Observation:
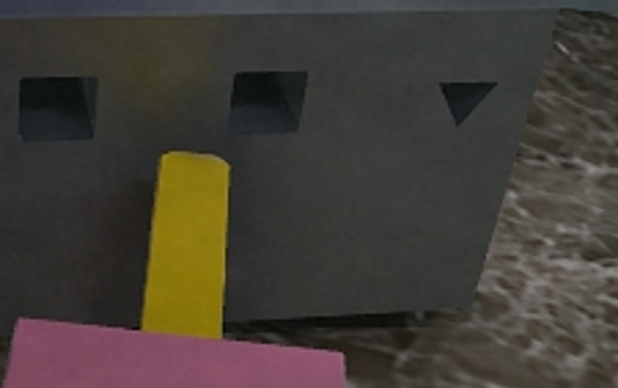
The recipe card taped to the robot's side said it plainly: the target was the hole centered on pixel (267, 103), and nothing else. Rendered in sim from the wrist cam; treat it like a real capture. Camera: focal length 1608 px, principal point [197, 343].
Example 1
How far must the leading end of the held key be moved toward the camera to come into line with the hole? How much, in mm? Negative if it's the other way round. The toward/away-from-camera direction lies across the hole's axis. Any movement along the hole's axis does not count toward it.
0
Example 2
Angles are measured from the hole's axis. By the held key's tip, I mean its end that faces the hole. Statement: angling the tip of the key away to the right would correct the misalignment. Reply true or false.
false
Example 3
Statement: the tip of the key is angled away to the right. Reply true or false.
true
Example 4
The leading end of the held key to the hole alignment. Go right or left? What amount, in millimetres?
9 mm right
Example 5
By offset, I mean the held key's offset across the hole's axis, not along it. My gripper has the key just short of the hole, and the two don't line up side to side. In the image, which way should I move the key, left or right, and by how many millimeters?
Right, 9 mm
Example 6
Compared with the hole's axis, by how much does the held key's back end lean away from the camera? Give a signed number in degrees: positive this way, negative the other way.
-9
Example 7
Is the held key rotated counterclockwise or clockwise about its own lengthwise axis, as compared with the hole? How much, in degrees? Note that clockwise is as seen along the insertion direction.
1° clockwise
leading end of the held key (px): [192, 171]
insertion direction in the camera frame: [-0.19, -0.69, 0.70]
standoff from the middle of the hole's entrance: 6 mm
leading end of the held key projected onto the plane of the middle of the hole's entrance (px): [181, 136]
